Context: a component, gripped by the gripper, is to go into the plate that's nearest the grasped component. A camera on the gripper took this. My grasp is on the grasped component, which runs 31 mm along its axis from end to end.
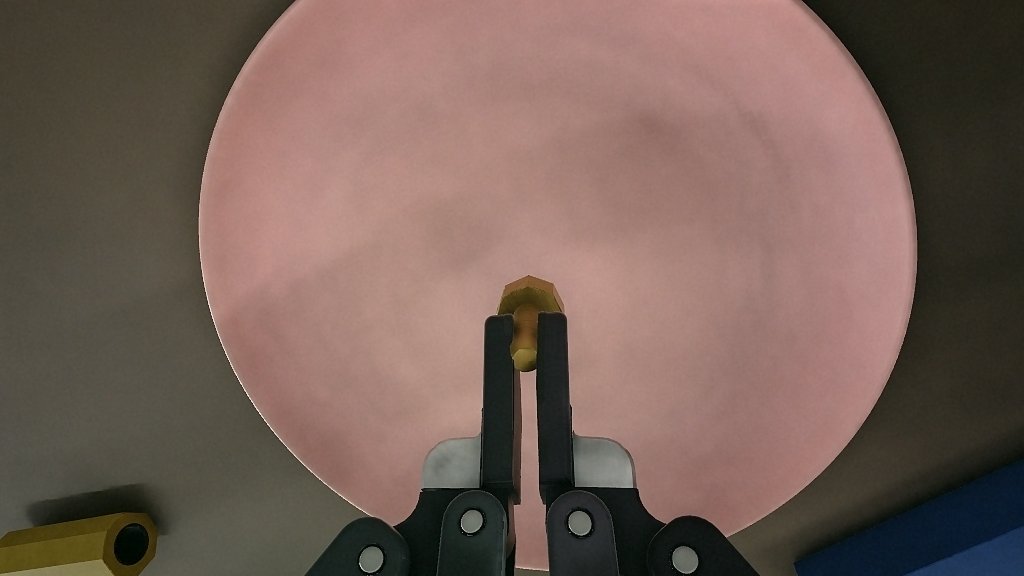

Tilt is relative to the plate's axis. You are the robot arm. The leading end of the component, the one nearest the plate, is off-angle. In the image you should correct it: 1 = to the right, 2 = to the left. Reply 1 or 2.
1
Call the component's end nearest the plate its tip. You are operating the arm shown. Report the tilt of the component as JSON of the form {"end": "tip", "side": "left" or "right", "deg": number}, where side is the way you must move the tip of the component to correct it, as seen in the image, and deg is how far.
{"end": "tip", "side": "right", "deg": 3.7}
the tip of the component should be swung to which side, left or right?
right
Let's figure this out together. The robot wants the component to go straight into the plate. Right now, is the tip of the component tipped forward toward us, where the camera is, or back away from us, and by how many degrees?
Back away from us, 3.9 degrees.
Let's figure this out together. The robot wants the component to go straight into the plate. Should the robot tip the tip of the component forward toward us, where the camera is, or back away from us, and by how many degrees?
Forward toward us, 3.9 degrees.
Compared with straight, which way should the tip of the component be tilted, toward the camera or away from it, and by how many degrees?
Toward the camera, 3.9°
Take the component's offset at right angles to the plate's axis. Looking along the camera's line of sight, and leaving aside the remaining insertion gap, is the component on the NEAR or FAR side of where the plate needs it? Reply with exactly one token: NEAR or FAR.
NEAR
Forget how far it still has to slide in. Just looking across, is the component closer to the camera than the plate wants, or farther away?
closer
